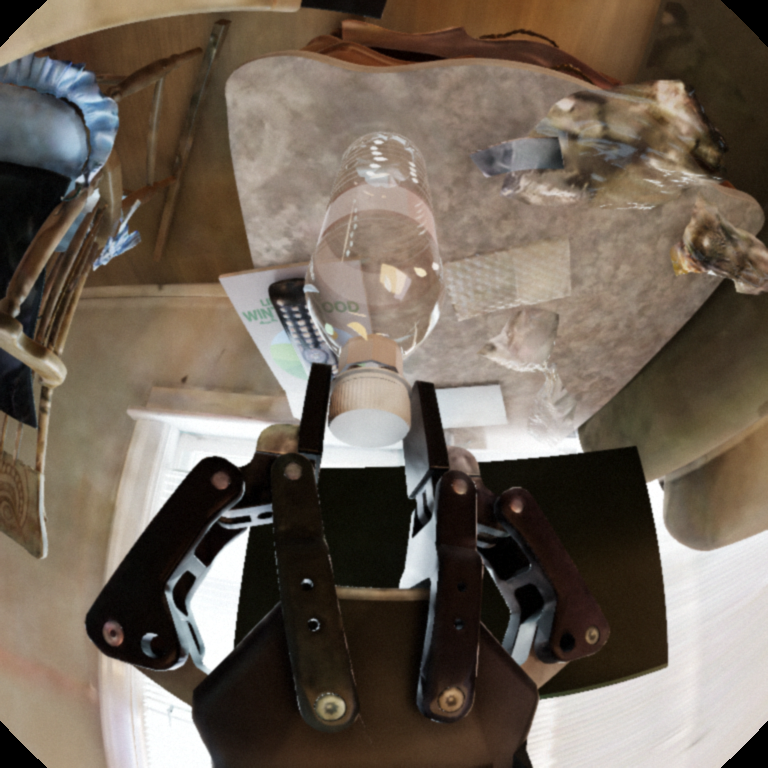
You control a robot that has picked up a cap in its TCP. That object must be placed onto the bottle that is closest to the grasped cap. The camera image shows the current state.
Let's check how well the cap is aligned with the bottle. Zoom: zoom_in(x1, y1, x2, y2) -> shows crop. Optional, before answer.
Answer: zoom_in(310, 330, 430, 450)
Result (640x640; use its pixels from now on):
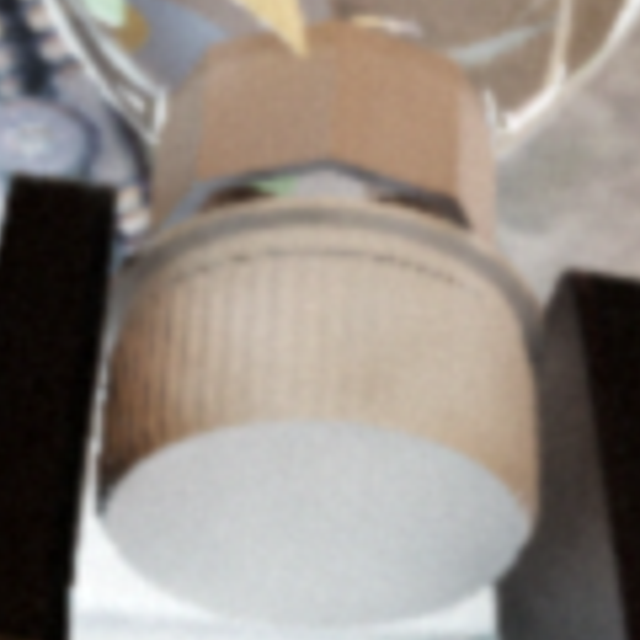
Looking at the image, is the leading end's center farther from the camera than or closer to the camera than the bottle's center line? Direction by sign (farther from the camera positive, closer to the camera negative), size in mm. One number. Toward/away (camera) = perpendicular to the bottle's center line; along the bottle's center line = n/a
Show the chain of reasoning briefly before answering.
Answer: Leading end at (320, 336), bottle at (320, 259)
Gap along the axis ≈ 6.3 mm
Pushed straight on, it lands at (324, 259)
Its miss has a component of 0.5 px closer to the camera
Scale that way ≈ 7.66 px/mm
Offset = 0.5 / 7.66 = 0.1 mm
Answer: -0.1
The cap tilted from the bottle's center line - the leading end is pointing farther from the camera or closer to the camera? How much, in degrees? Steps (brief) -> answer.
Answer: Leading end at (320, 336)
10 mm back along its center line: (316, 460)
If it were straight, that would be at (313, 468)
The difference has a component of 6.8 px closer to the camera
At about 6.74 px/mm, that's 6.8 / 6.74 = 1.0 mm
Its back end leans asin(1.0 / 10) = 6° that way, so its leading end points farther from the camera
Answer: farther, 6°
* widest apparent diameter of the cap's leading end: 445 px
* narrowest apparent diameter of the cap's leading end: 263 px
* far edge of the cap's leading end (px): (314, 456)
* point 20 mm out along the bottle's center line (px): (306, 519)
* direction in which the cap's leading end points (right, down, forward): [0.00, -0.79, 0.61]
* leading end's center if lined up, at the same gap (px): (315, 337)
